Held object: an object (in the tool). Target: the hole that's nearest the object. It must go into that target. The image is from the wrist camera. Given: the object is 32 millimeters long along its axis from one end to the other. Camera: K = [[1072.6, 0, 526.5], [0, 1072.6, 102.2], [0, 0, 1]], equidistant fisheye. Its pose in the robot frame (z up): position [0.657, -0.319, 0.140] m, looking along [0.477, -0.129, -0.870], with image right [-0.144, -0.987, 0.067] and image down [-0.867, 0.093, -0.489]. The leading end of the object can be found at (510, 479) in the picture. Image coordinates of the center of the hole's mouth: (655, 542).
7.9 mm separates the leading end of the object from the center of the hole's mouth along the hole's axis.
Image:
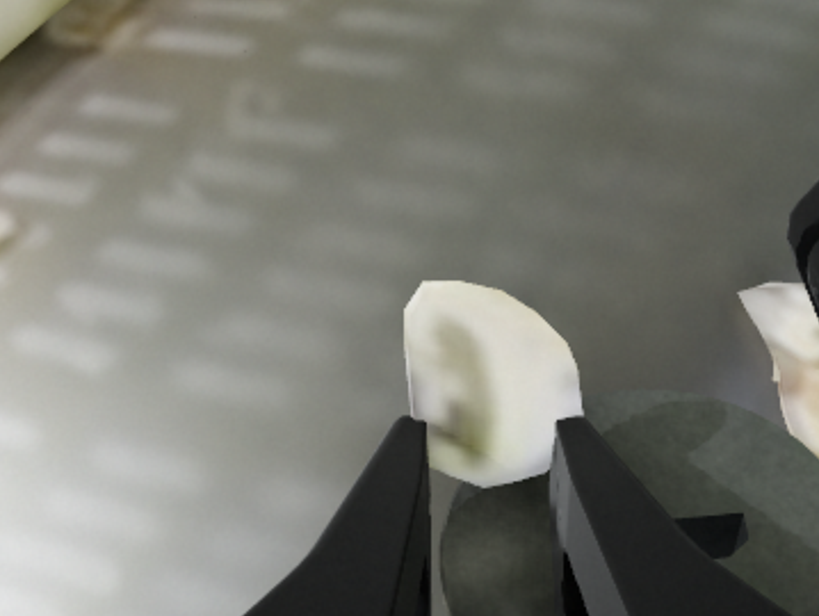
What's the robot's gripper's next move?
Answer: Swing the object's tail end 7 deg right and 2 deg away from the camera, pivoting on its leading end. Shift the object 17 mm right and 2 mm toward the camera. Then guide it straight in.
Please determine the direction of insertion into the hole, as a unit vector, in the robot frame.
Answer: [-0.47, 0.00, -0.88]
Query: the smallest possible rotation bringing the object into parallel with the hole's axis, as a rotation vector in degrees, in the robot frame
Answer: [6, 1, -3]
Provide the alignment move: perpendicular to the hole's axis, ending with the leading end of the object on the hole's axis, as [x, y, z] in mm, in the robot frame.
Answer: [-5.5, -15.6, 3.0]
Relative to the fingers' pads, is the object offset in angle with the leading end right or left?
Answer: Right
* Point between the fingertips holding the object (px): (490, 457)
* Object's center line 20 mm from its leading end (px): (482, 363)
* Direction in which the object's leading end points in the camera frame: [0.12, 0.82, 0.57]
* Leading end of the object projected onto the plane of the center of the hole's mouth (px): (511, 519)
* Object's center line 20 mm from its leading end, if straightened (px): (506, 357)
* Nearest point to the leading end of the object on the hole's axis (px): (660, 503)
